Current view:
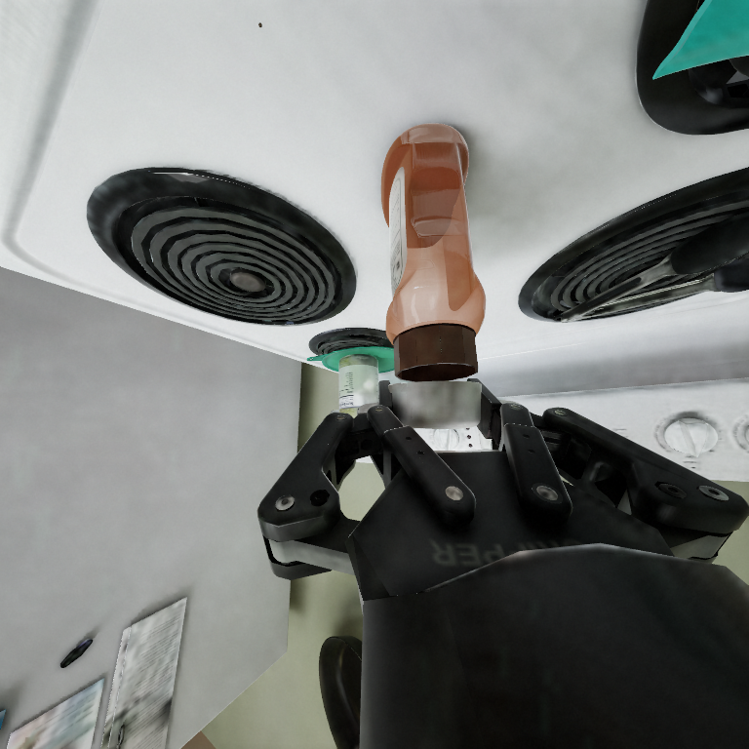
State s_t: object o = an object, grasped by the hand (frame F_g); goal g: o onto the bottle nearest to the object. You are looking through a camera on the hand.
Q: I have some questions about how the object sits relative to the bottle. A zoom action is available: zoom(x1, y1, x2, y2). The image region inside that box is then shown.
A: zoom(330, 310, 510, 490)
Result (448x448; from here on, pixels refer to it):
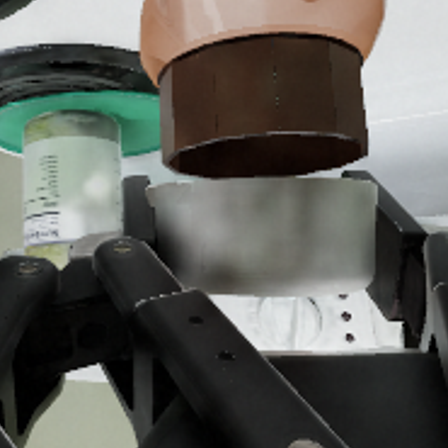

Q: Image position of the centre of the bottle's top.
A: (263, 160)

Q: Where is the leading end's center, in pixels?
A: (256, 186)

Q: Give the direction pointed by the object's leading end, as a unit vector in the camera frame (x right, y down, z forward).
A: [0.00, -0.99, 0.12]

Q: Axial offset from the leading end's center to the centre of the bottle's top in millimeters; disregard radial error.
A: 5.2 mm

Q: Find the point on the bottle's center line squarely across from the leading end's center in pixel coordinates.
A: (264, 182)

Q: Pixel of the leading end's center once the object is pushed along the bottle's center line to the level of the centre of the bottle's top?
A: (254, 165)

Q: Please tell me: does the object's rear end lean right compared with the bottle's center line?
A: no

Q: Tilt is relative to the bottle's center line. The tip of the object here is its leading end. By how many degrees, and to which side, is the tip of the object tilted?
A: 2° to the right

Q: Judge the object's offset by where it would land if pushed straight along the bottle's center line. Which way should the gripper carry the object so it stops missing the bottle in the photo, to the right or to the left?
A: It should carry it to the right.

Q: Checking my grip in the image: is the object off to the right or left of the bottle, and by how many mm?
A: Left, 2.1 mm

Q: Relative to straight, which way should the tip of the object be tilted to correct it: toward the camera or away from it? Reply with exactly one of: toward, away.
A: away

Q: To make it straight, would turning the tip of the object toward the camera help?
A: No

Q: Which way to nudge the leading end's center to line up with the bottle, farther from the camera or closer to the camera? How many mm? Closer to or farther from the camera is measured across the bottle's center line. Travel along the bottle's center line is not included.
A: Unclear from this view: somewhere between 11.0 mm closer and 0.0 mm. I'd look again from closer, or from another side.

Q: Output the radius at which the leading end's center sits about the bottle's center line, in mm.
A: 5.6 mm
